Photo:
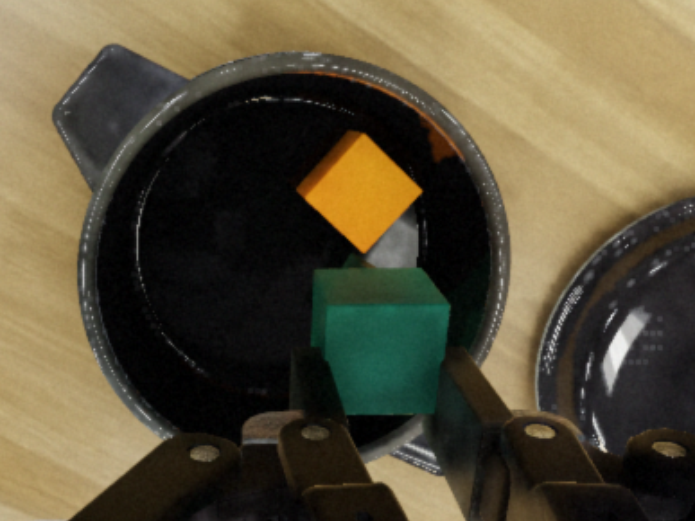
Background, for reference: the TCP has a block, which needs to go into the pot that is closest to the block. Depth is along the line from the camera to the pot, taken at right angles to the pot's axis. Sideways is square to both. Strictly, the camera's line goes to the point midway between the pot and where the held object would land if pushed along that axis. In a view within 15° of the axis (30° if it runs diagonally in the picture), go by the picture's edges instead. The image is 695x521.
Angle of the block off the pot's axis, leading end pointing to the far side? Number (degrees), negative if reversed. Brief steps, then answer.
Leading end at (364, 318)
20 mm back along its center line: (379, 351)
If it were straight, that would be at (382, 343)
The difference has a component of 5.7 px to the far side
At about 4.32 px/mm, that's 5.7 / 4.32 = 1.3 mm
Its rear end leans asin(1.3 / 20) = 4° that way, so its leading end points to the near side
Answer: -4
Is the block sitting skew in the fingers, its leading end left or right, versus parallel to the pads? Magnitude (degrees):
0°
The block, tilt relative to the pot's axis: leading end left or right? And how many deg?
4° right
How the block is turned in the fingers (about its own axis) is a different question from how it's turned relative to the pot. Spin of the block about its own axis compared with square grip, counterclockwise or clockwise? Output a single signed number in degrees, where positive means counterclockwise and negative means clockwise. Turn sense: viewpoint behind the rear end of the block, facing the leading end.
1
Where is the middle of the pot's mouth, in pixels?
(296, 286)
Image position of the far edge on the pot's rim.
(391, 442)
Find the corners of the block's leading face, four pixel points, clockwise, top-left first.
(313, 268), (422, 266), (412, 366), (309, 367)
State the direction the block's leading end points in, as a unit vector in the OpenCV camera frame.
[0.00, -0.41, 0.91]
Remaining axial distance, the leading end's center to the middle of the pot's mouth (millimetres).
Unclear when looking along the axis: about 26 to 49 mm. A side view would settle it.
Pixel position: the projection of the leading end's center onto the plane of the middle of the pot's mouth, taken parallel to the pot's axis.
(339, 284)
